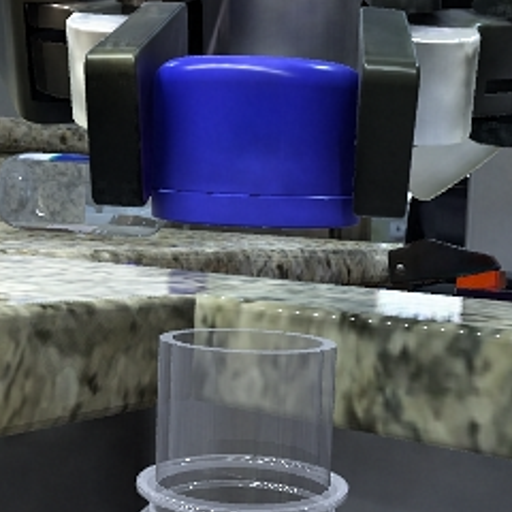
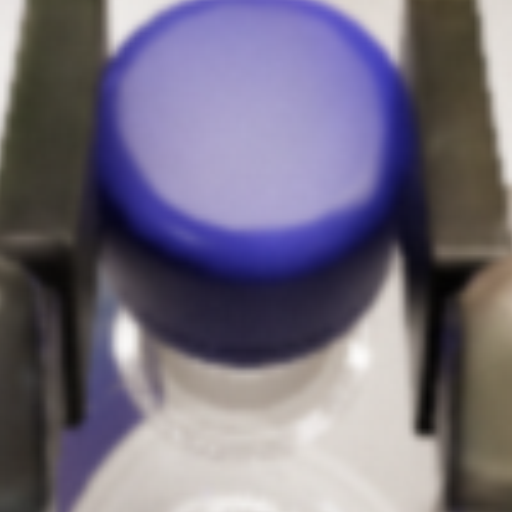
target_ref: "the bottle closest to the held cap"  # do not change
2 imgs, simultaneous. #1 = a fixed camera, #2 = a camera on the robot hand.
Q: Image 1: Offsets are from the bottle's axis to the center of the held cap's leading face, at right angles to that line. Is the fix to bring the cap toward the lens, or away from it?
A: Toward the lens, 3.0 mm.

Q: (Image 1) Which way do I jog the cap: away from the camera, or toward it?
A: toward

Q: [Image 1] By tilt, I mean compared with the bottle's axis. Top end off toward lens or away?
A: toward
